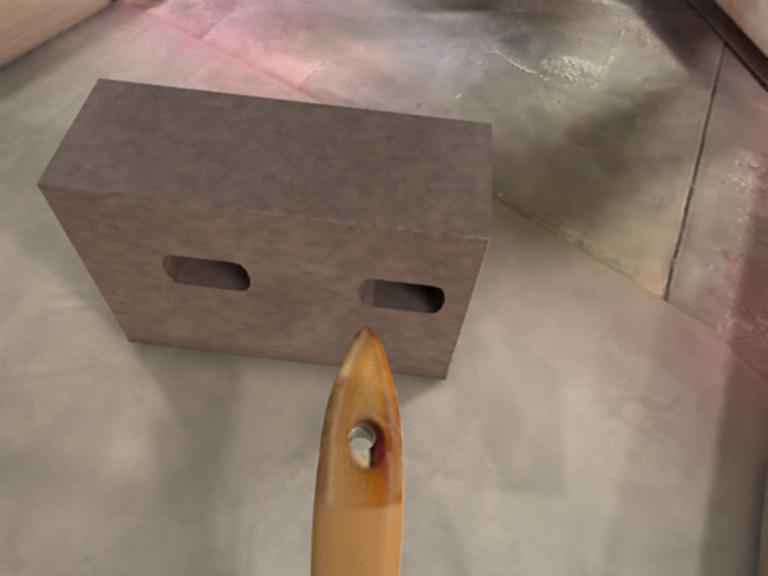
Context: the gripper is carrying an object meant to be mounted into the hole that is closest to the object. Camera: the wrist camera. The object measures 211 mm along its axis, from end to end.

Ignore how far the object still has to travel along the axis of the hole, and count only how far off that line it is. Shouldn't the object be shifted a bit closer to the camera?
No
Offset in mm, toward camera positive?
4.3 mm
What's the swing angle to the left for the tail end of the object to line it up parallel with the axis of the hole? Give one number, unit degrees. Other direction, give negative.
4
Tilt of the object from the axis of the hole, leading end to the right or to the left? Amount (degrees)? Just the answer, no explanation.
Left, 4°
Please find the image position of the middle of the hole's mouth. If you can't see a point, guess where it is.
(401, 296)
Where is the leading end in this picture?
(366, 328)
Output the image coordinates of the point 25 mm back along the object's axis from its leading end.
(362, 416)
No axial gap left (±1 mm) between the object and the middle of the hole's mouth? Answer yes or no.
No
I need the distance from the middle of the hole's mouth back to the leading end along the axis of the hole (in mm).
14.5 mm
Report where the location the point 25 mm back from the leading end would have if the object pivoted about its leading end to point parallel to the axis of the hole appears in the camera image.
(354, 415)
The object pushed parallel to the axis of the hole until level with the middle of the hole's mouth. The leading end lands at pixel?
(372, 284)
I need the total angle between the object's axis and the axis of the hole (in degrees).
4°
